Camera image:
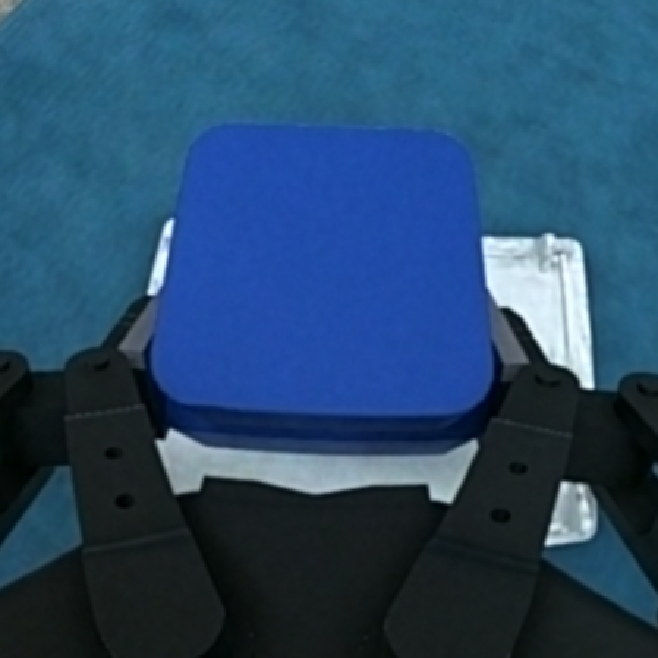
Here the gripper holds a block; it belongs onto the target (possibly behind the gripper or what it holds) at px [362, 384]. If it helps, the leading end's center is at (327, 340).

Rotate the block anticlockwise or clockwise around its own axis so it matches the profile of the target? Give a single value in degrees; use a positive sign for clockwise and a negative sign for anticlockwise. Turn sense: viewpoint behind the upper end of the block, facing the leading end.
2
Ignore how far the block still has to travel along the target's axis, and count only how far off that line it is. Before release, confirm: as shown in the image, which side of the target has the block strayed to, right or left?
Left
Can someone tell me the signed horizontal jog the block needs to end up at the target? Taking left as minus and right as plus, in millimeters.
+10 mm
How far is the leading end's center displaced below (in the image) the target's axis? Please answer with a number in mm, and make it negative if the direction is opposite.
-10
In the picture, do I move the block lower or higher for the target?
Move it lower in the picture.
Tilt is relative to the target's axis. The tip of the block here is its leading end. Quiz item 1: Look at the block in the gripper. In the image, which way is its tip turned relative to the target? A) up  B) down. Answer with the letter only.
B
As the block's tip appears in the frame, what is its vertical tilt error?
Tip tilted down
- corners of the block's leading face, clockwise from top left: (226, 233), (436, 241), (446, 454), (202, 446)
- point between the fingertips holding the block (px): (326, 321)
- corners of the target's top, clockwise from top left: (156, 214), (581, 238), (599, 539), (108, 517)
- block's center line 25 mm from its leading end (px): (326, 311)
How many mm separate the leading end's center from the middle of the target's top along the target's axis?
Unclear from nearly end-on: probably 0 to 18 mm. A look from the side would help.
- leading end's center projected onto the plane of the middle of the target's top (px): (328, 351)
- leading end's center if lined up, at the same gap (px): (365, 377)
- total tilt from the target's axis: 4°
